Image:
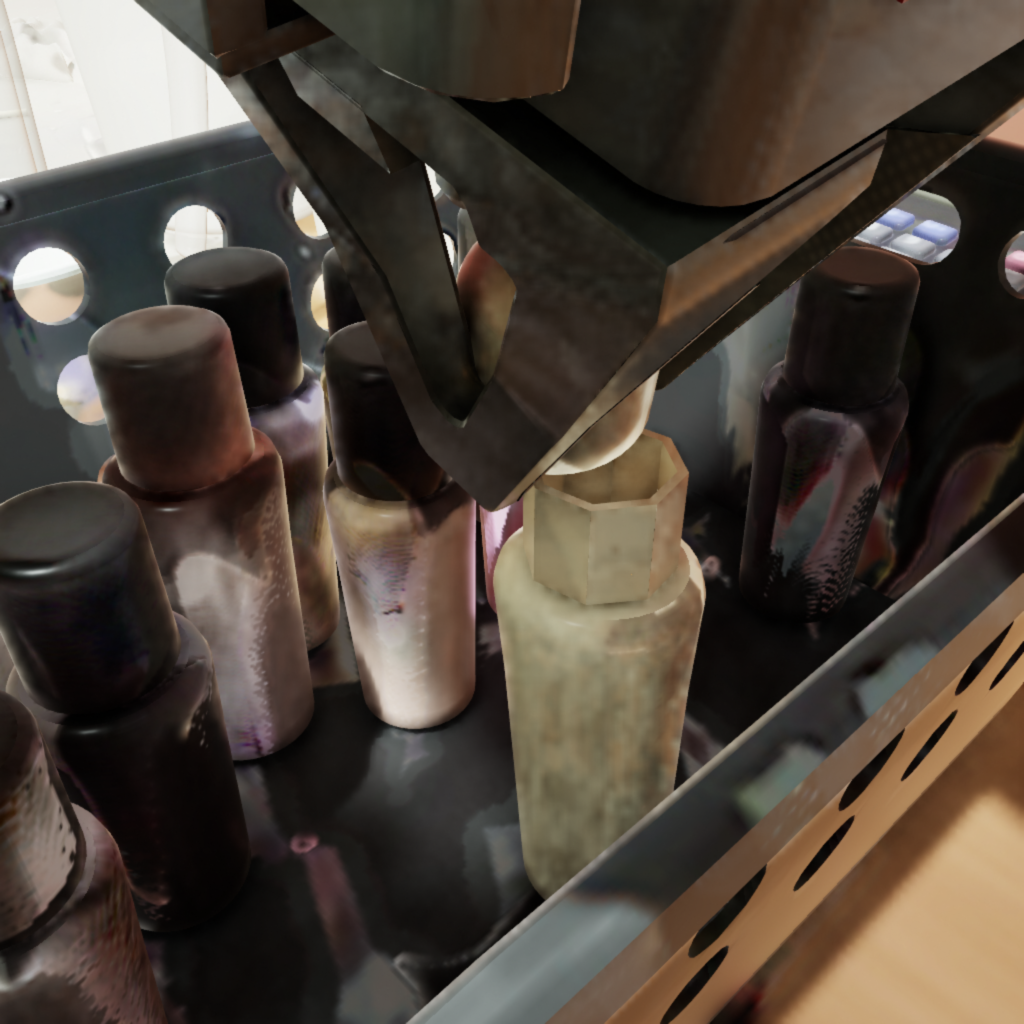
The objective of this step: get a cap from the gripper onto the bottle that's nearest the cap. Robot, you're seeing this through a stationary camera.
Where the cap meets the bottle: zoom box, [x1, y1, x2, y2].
[290, 220, 700, 630]
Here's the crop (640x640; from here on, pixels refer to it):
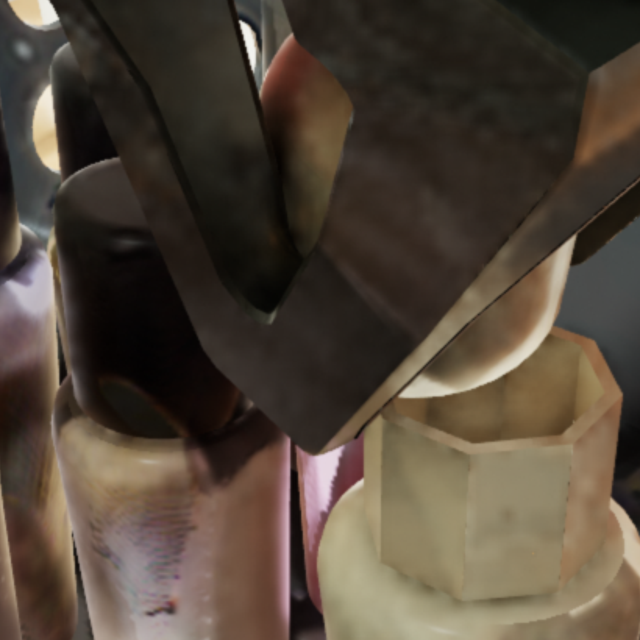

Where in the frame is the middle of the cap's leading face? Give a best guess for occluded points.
(405, 275)

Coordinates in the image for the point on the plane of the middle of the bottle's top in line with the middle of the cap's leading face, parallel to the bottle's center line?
(403, 352)

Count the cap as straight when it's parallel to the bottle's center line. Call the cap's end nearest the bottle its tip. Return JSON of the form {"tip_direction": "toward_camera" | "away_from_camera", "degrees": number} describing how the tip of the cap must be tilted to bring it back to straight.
{"tip_direction": "toward_camera", "degrees": 18}

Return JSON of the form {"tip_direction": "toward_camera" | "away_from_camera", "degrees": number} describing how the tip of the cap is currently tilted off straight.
{"tip_direction": "away_from_camera", "degrees": 18}

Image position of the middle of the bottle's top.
(491, 378)

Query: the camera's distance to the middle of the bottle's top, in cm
14.6 cm

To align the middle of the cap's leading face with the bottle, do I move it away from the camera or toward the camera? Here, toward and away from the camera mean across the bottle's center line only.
Toward

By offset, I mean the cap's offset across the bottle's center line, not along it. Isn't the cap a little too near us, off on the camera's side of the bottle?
No

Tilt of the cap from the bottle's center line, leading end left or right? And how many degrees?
Left, 5 deg

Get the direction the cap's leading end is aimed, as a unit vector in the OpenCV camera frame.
[-0.06, 0.57, 0.82]

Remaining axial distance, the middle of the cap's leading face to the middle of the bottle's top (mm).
7.9 mm

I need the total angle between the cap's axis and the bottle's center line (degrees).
18 deg
